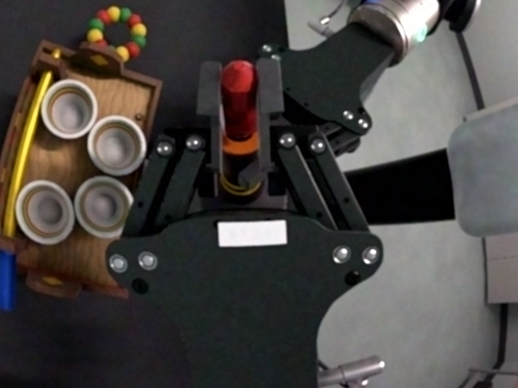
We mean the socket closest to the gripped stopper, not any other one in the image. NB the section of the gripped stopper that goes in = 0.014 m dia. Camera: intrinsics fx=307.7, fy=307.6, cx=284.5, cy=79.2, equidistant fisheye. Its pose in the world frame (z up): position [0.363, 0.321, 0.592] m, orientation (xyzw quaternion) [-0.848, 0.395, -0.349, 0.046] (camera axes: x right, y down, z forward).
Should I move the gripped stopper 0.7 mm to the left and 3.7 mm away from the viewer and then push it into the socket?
Not yet. Swing the gripped stopper's tail end 7 degrees away from the viewer, pivoting on its leading end. Then make that move, and push it straight in.
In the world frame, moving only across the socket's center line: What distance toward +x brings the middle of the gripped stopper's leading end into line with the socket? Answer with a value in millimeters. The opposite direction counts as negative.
2.7
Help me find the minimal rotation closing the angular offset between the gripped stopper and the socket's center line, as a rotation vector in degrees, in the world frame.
[-4, 5, -3]
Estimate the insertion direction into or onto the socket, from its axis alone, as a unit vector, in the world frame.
[0.00, -0.53, -0.85]
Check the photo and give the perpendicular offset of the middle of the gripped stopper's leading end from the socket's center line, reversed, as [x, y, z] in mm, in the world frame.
[2.7, 2.2, -1.4]
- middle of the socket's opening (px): (238, 128)
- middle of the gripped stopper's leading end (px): (240, 125)
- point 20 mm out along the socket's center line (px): (237, 104)
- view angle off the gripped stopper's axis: 26 degrees
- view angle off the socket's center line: 32 degrees
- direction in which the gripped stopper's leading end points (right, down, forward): [-0.11, 0.57, 0.81]
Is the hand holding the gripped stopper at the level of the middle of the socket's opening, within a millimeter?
no
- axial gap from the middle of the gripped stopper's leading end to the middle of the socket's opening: 8.3 mm
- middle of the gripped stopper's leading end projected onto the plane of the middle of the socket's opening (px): (240, 135)
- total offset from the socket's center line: 3.8 mm
